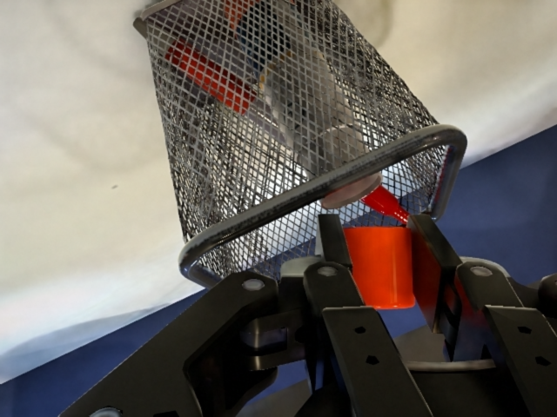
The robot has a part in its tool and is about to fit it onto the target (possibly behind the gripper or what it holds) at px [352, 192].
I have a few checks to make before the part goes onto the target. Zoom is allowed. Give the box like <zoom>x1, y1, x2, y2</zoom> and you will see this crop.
<zoom>280, 140, 490, 350</zoom>
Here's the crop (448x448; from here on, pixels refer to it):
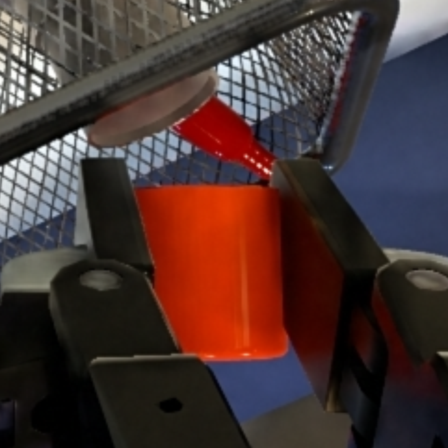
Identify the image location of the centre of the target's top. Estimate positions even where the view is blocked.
[153, 111]
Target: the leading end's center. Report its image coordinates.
[194, 192]
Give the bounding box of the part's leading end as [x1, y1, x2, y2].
[107, 184, 282, 198]
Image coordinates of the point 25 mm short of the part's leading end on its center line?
[198, 353]
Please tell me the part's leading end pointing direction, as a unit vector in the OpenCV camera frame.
[0.00, -0.99, 0.13]
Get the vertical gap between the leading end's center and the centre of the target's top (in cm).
1.52 cm
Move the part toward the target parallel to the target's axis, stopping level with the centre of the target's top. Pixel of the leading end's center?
[152, 111]
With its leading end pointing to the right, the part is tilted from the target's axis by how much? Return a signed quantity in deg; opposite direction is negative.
+25
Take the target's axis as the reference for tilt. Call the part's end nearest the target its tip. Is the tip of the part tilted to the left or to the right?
The tip is tilted to the right.
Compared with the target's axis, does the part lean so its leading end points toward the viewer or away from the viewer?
Toward
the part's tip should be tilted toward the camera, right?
no
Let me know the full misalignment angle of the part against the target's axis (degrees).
27 deg
